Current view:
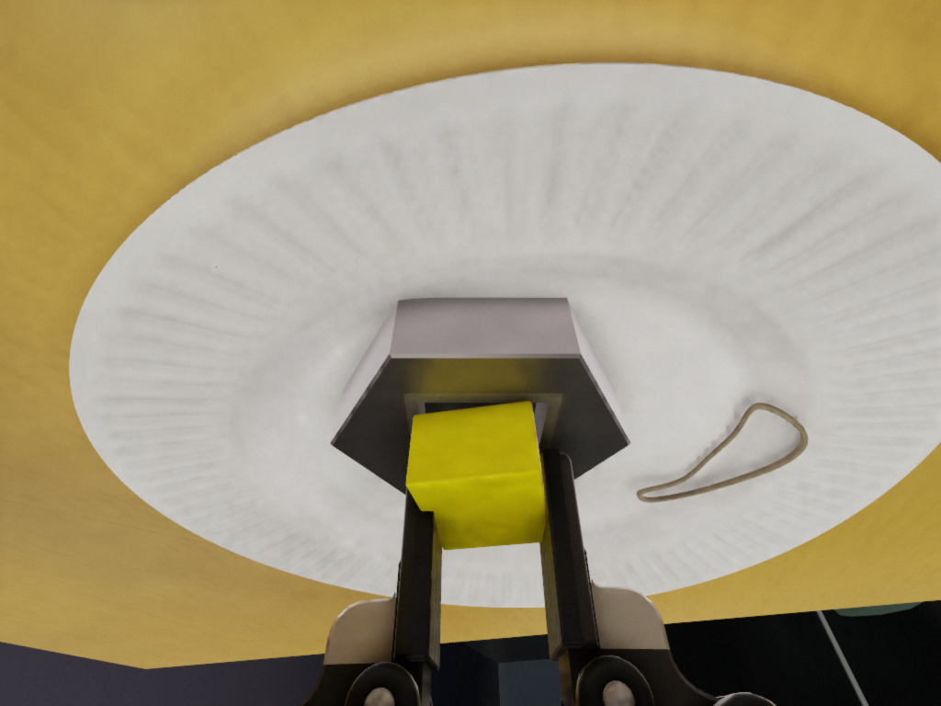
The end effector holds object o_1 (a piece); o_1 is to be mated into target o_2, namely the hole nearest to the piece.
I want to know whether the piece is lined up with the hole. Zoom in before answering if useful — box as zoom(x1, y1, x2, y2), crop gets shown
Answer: zoom(400, 290, 670, 560)
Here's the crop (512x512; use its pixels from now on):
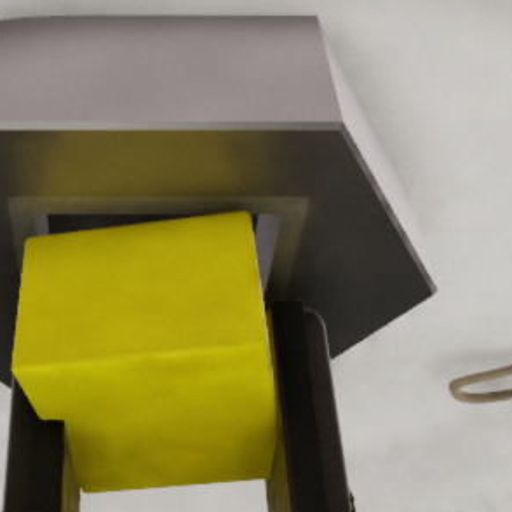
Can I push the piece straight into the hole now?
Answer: Not yet. Roll the piece 11.4° clockwise, as seen from its back end. Shift the piece 2.2 mm away from the camera. Then slide it straight in.
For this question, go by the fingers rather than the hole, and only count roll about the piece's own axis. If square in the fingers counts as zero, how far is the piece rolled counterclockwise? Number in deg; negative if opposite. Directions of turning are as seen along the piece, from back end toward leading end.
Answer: 9.0
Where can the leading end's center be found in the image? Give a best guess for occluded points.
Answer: (158, 299)
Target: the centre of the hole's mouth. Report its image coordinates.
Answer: (154, 295)
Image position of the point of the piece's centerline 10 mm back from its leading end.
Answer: (160, 371)
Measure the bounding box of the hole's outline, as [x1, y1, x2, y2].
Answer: [33, 214, 282, 359]
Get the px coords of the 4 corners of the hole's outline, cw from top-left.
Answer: (33, 214), (282, 214), (249, 359), (52, 359)
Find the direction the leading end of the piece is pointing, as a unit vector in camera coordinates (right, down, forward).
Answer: [0.00, -0.70, 0.71]
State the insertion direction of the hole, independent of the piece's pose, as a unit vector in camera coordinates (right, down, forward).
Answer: [-0.01, -0.72, 0.69]
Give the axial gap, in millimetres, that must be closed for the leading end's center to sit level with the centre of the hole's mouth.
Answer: 1.9 mm
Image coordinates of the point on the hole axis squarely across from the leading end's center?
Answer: (154, 308)
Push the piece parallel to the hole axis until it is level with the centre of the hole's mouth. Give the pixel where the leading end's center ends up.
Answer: (158, 286)
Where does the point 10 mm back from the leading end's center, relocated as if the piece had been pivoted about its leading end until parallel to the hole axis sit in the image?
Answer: (161, 372)
